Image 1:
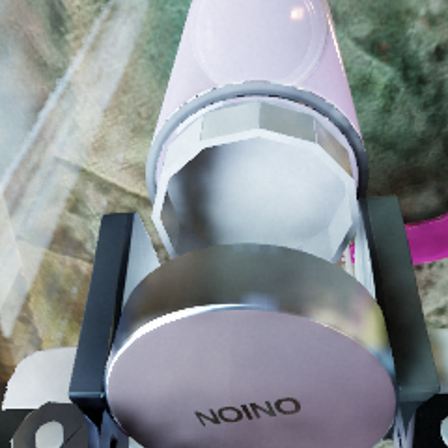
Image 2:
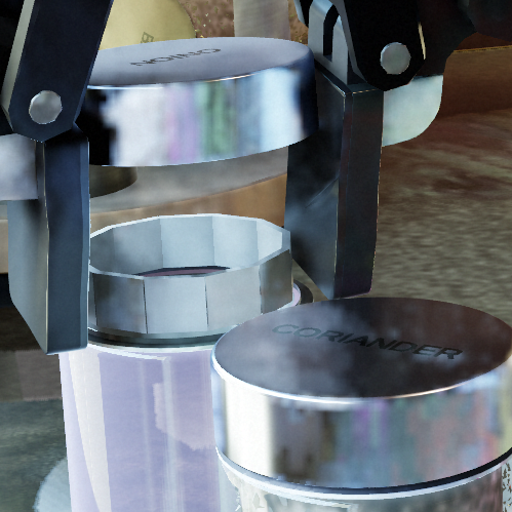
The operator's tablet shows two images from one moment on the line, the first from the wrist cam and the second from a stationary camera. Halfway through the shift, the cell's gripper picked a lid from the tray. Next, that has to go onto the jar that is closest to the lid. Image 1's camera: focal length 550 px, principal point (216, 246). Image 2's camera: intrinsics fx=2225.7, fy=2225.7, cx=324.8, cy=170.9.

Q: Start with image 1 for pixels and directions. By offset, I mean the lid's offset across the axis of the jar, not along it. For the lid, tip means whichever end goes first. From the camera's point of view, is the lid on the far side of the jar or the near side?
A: The far side
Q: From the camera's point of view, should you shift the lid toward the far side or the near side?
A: The near side
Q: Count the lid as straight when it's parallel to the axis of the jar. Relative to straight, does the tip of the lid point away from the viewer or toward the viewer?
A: away
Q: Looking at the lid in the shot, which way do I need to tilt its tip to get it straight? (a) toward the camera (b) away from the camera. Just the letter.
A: a
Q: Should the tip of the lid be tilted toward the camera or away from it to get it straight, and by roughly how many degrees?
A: Toward the camera, 2.8°
